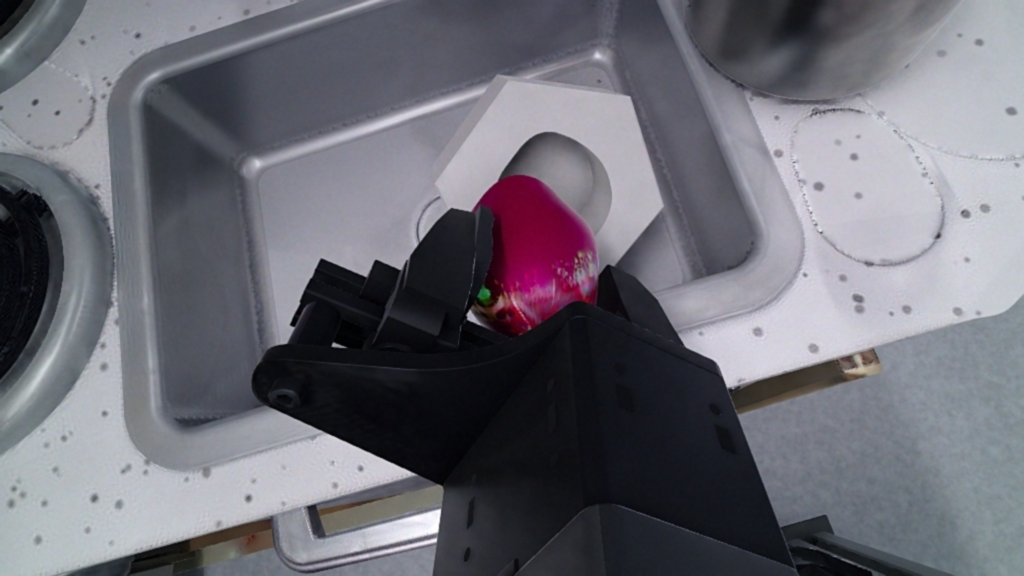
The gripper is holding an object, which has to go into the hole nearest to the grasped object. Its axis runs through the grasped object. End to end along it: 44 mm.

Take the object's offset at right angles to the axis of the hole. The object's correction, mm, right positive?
16 mm
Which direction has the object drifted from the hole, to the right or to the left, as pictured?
It has drifted to the left.
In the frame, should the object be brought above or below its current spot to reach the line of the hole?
Above
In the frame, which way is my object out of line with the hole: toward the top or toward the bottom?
bottom
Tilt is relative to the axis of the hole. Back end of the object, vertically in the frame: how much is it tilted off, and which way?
10°, down
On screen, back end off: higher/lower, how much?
Lower, 10°
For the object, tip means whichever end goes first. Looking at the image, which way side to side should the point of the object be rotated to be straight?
Left
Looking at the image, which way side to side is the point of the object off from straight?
Right
